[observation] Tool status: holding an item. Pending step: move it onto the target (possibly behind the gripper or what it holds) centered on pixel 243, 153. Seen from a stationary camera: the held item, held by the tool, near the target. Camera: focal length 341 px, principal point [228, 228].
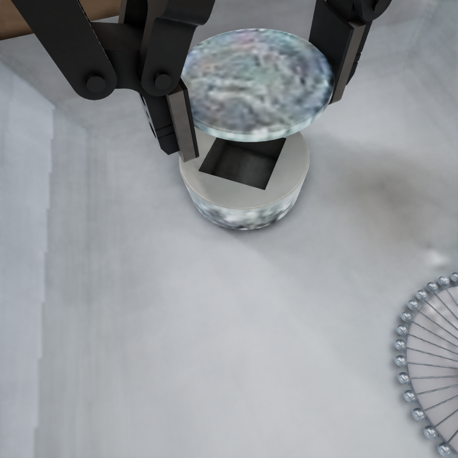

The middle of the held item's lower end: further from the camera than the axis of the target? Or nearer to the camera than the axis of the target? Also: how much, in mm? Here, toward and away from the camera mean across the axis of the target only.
13 mm further
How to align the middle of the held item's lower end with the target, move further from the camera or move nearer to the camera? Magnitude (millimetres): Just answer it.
13 mm nearer
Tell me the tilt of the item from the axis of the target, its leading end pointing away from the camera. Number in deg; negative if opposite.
-1
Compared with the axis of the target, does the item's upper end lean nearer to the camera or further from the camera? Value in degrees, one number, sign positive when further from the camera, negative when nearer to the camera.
1
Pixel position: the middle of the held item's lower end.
[251, 84]
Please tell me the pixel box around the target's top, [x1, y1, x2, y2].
[178, 107, 309, 209]
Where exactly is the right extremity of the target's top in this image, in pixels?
[310, 152]
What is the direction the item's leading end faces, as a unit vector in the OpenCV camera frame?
[0.06, 0.50, 0.87]
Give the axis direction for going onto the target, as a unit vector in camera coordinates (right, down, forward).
[0.06, 0.48, 0.88]
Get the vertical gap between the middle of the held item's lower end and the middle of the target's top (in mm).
27
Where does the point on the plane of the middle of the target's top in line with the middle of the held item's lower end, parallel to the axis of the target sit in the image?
[251, 132]
